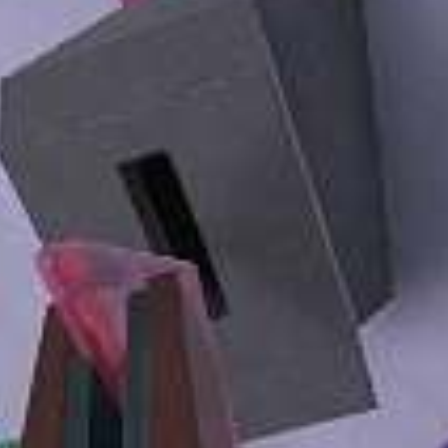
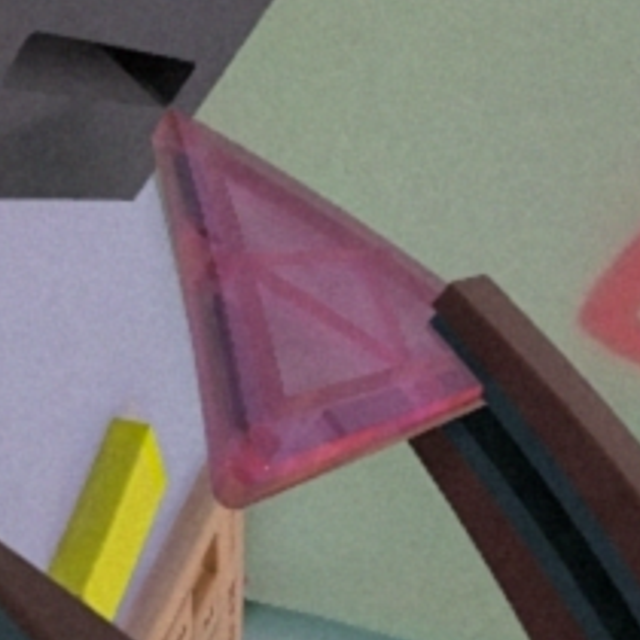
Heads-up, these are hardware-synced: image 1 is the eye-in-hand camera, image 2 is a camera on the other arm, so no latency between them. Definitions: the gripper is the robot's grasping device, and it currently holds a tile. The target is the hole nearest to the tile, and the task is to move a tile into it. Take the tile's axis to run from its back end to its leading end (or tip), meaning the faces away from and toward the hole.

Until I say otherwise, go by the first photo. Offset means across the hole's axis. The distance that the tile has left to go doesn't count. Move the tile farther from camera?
Yes

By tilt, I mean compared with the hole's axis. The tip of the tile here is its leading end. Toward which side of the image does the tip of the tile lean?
Right

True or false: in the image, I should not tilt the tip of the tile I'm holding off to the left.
False

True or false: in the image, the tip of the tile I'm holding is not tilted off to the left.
True
